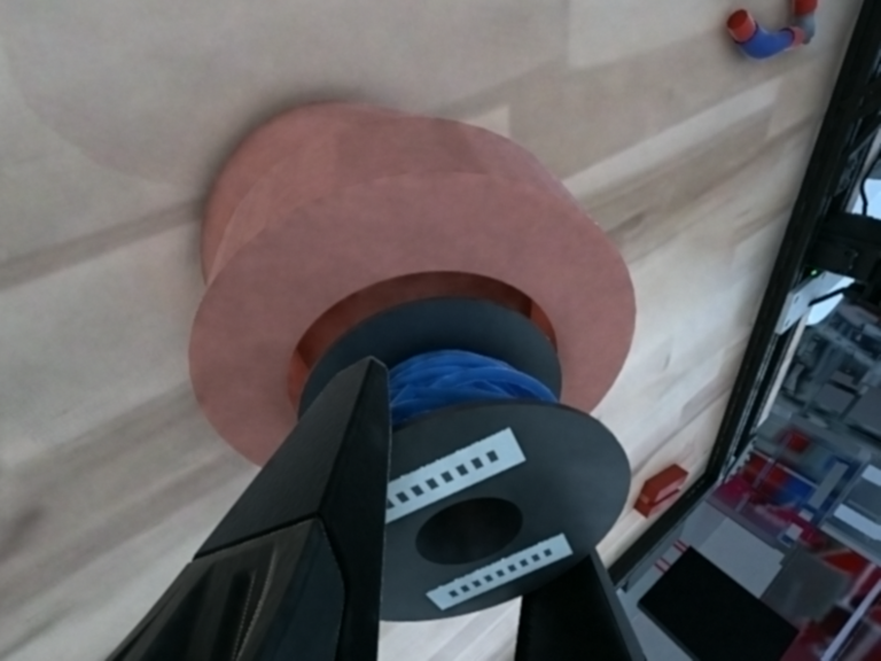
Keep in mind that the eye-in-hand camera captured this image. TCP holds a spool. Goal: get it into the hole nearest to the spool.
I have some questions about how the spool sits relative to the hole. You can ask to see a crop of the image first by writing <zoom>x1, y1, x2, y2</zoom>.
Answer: <zoom>150, 120, 600, 570</zoom>
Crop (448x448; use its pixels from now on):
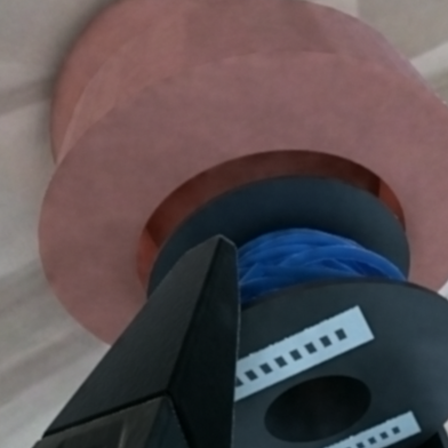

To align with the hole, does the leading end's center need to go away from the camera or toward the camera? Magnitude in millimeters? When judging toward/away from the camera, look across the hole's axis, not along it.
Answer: Toward, 5.5 mm

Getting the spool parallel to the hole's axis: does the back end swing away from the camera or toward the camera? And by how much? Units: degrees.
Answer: Away, 7 degrees

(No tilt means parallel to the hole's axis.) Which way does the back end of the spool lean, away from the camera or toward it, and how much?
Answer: Toward the camera, 7 degrees.

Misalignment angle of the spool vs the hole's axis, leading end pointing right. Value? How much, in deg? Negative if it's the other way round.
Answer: -3

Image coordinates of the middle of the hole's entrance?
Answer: (276, 261)

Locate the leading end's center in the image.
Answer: (283, 288)

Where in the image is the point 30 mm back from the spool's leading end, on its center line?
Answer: (311, 383)

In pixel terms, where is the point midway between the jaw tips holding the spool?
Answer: (316, 332)

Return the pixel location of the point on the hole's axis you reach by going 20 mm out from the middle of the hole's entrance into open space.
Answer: (289, 323)

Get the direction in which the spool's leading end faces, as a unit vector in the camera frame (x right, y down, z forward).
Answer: [-0.21, -0.55, 0.81]

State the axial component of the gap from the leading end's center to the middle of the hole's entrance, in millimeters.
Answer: 5.3 mm

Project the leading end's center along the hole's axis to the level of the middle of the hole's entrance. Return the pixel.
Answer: (280, 274)

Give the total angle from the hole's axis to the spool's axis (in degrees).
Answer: 7 degrees
